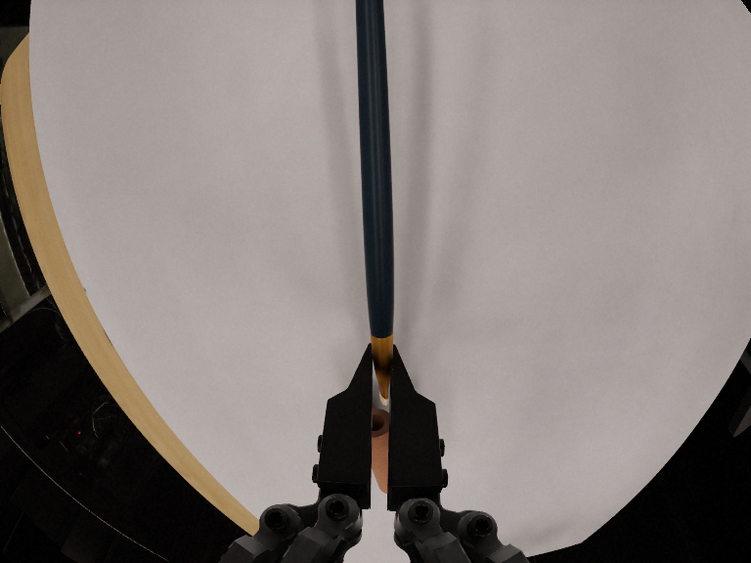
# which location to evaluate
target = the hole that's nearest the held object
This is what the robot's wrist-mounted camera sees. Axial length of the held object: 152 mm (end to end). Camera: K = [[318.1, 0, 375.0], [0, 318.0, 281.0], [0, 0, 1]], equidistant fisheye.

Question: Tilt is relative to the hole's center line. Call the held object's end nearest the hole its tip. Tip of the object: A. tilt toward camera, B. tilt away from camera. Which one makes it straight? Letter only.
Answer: A
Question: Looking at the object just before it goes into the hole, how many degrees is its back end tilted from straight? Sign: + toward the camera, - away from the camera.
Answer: +9°
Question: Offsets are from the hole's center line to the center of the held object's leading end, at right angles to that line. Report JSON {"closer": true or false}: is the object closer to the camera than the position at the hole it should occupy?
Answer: {"closer": false}
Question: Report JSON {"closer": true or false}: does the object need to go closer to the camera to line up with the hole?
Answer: {"closer": true}
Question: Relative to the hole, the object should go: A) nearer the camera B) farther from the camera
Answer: A
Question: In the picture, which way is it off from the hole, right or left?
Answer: right
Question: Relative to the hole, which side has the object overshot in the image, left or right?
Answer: Right
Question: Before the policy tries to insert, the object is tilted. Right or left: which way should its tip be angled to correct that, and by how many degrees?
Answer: Right, 6 degrees
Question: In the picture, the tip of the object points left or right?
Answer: left
